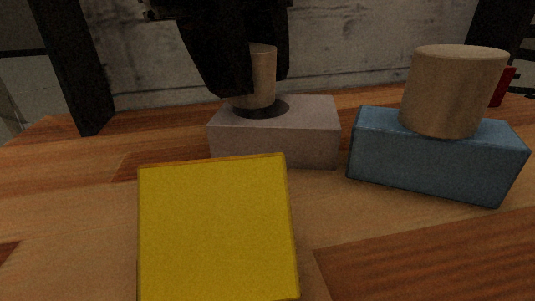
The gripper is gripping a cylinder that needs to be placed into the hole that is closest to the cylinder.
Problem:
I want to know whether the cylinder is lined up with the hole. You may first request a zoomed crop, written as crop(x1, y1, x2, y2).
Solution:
crop(170, 20, 310, 160)
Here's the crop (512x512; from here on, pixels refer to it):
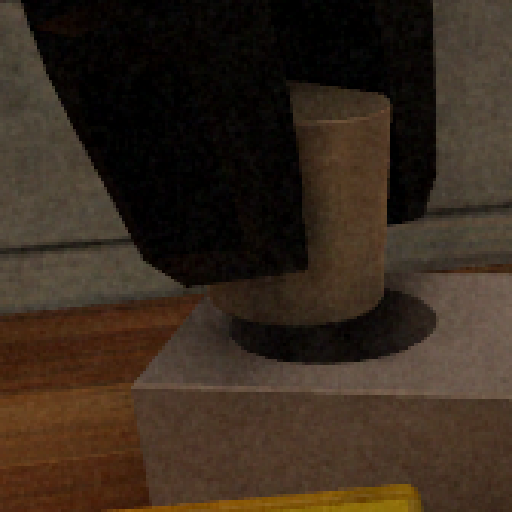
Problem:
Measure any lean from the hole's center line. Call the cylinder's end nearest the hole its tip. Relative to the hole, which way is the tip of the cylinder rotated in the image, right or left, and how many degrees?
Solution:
Left, 3 degrees
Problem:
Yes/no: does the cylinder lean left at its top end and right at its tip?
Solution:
no
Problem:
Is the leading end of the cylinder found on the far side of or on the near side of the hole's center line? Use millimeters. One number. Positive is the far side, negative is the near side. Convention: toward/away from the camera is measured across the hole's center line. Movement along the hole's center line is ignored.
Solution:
7.9
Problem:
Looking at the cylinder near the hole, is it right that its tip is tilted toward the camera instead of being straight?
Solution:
No
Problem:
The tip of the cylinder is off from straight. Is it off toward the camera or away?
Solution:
away
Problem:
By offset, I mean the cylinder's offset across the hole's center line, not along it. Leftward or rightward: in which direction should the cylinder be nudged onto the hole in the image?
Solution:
Rightward
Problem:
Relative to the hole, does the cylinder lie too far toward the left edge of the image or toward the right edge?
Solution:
It lies too far toward the left edge.
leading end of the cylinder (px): (296, 291)
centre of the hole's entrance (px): (332, 321)
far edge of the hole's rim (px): (329, 286)
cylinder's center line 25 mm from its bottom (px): (293, 129)
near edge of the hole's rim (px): (337, 363)
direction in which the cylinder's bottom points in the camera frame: [-0.02, 0.84, 0.55]
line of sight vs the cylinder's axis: 68°
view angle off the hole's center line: 69°
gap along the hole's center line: 2.2 mm
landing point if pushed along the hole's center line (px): (297, 305)
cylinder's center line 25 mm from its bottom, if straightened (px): (284, 128)
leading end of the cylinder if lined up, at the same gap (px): (332, 307)
